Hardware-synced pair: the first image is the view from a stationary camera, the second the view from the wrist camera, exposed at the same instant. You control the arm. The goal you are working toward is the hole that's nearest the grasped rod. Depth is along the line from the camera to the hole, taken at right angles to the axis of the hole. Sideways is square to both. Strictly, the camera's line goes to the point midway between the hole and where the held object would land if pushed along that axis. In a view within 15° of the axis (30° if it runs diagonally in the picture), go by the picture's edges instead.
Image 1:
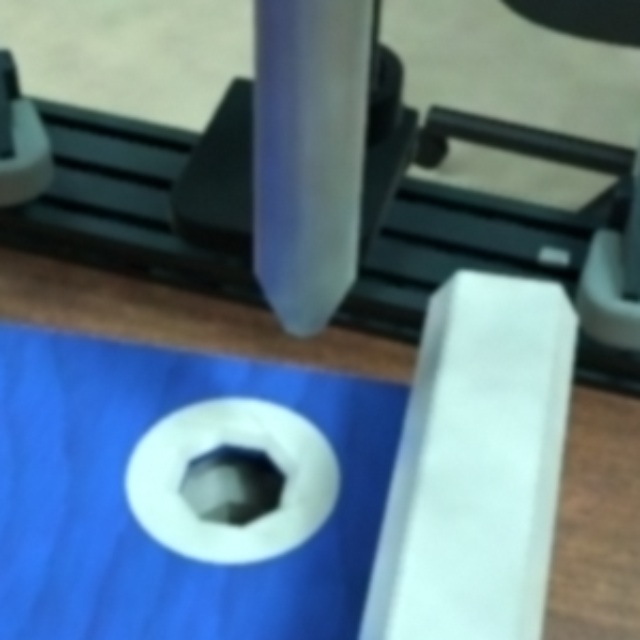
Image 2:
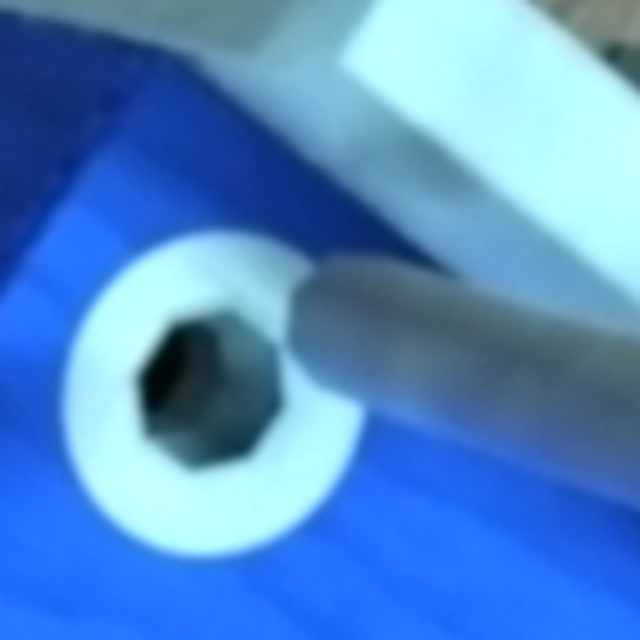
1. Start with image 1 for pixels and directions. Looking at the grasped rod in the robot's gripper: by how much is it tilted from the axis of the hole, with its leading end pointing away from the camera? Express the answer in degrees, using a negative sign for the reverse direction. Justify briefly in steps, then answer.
If it were straight, the grasped rod would be seen about 46° from end-on
It's seen about 48° from end-on
Its back end leans 48 - 46 = 2° farther from the camera, so its leading end points closer to the camera
So: -2
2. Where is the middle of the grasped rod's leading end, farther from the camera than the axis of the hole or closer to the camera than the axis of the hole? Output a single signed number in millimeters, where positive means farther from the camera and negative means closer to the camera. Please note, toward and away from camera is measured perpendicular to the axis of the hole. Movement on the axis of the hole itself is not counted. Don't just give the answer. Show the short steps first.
Image 1: leading end at (303, 324), hole at (233, 477)
Image 2: leading end at (313, 312), hole at (217, 393)
Let g be the gap along the axis, d the offset away from image 1's camera, and s the offset to the right in image 1
s ≈ 5.8 mm
In image 1 it looks 11.7 mm out along the axis: 0.64 g + 0.77 d - 0.03 s = 11.7
In image 2 it looks 3.0 mm out along the axis: 0.42 g - 0.91 d + 0.01 s = 3.0
Solving: g = 14.4 mm, d = 3.4 mm
So: 3.4
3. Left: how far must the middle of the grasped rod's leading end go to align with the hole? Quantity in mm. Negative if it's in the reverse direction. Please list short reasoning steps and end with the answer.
Leading end at (303, 324), hole at (233, 477)
Gap along the axis ≈ 14.5 mm
Pushed straight in, it lands at (300, 446)
Its miss has a component of 67.8 px right
Scale that way ≈ 11.7 px/mm
Offset = 67.8 / 11.7 = 5.8 mm
So: 5.8
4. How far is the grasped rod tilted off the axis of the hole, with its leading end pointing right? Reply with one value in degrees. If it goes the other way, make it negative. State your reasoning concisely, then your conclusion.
Leading end at (303, 324)
20 mm back along its center line: (309, 101)
If it were straight, that would be at (308, 108)
The difference has a component of 1.6 px right
At about 14.91 px/mm, that's 1.6 / 14.91 = 0.1 mm
Its back end leans asin(0.1 / 20) = 0° that way
So: 0
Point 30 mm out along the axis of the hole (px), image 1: (223, 196)
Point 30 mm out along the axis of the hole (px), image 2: (453, 489)
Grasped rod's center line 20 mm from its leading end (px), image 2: (470, 363)
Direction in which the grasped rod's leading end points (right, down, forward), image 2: [-0.44, -0.09, 0.89]
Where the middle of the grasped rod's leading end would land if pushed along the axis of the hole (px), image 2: (206, 274)
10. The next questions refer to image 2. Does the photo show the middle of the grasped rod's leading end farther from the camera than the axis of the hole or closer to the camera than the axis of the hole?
Closer
